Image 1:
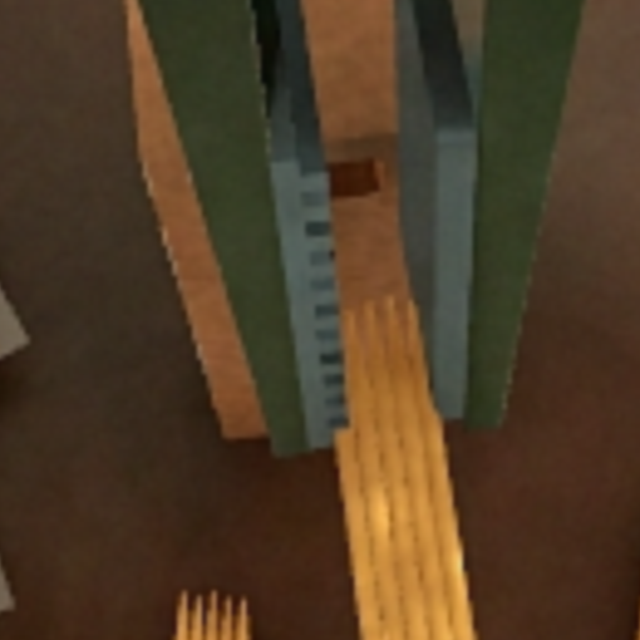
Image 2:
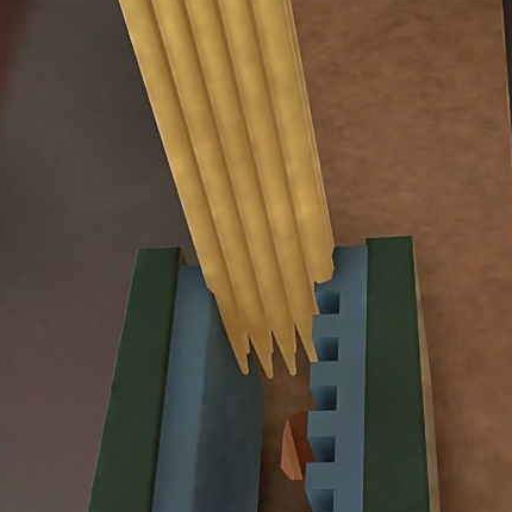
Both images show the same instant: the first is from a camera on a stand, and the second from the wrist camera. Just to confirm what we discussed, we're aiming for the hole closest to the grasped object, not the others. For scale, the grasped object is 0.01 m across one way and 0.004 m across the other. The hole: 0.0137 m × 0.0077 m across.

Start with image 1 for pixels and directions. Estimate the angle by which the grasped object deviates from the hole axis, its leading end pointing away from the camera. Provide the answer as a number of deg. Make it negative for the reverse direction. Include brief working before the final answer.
If it were straight, the grasped object would be seen about 66° from end-on
It's seen about 66° from end-on
Its tail end leans 66 - 66 = 0°
=> 0
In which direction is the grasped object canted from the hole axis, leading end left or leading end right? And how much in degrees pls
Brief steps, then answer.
Leading end at x=368, y=301
30 mm back along its center line: x=411, y=600
If it were straight, that would be at x=408, y=601
The difference has a component of 3.0 px right
At about 10.95 px/mm, that's 3.0 / 10.95 = 0.3 mm
Its tail end leans asin(0.3 / 30) = 1° that way, so its leading end points left
=> Left, 1 deg
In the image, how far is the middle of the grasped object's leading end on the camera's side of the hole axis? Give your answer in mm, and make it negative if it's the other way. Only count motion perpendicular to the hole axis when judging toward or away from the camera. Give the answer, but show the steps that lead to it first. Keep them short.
Image 1: leading end at x=368, y=301, hole at x=314, y=184
Image 2: leading end at x=295, y=366, hole at x=354, y=444
Let g be the gap along the axis, d the offset away from image 1's camera, and s the offset to the right in image 1
s ≈ 3.8 mm
In image 1 it looks 11.9 mm out along the axis: 0.88 g + 0.47 d - 0.01 s = 11.9
In image 2 it looks 7.3 mm out along the axis: 0.54 g + 0.83 d + 0.13 s = 7.3
Solving: g = 14.1 mm, d = -1.0 mm
=> 1.0
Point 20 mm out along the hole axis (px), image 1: x=337, y=368
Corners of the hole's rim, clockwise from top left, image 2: x=284, y=411, x=427, y=408, x=428, y=479, x=279, y=480
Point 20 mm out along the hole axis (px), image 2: x=331, y=312
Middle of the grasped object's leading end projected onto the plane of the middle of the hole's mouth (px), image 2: x=314, y=452
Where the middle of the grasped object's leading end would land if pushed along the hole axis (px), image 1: x=351, y=175
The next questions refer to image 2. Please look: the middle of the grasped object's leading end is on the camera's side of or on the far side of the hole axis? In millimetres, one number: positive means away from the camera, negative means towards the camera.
-0.1
